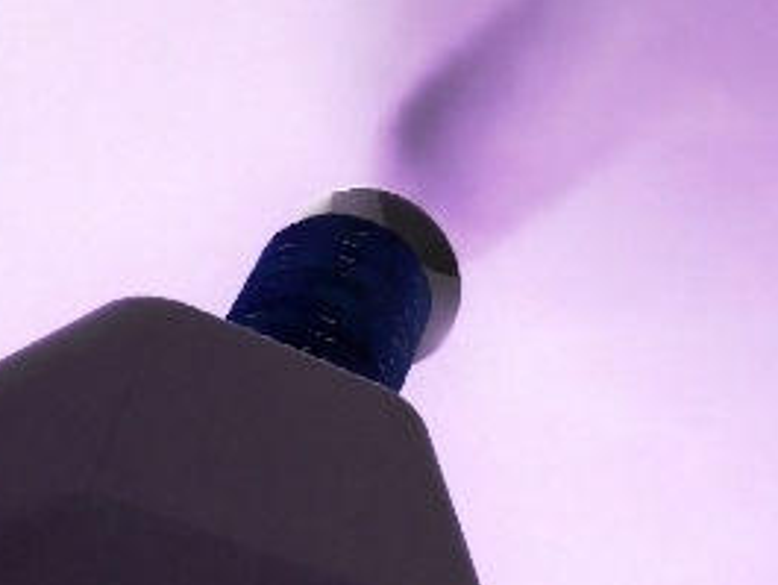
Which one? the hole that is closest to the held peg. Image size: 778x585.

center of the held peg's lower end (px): (343, 291)
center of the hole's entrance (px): (369, 280)
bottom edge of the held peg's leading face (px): (346, 370)
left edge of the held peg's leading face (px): (255, 286)
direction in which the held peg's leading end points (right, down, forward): [0.21, -0.52, 0.82]
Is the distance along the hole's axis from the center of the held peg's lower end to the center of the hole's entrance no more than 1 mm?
no
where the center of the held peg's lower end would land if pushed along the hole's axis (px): (396, 241)
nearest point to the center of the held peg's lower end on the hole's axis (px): (314, 332)
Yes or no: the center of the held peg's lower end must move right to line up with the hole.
no
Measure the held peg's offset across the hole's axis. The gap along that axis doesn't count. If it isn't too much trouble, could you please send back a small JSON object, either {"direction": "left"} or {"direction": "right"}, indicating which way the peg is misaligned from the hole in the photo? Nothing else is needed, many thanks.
{"direction": "right"}
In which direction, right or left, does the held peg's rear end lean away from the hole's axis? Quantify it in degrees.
right, 8°
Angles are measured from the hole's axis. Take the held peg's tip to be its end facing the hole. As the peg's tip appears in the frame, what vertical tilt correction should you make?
Tip tilted down
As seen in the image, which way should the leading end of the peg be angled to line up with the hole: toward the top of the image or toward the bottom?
bottom
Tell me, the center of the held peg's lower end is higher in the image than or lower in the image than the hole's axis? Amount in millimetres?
higher, 2.1 mm
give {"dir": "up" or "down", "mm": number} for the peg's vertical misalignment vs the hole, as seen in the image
{"dir": "up", "mm": 2.1}
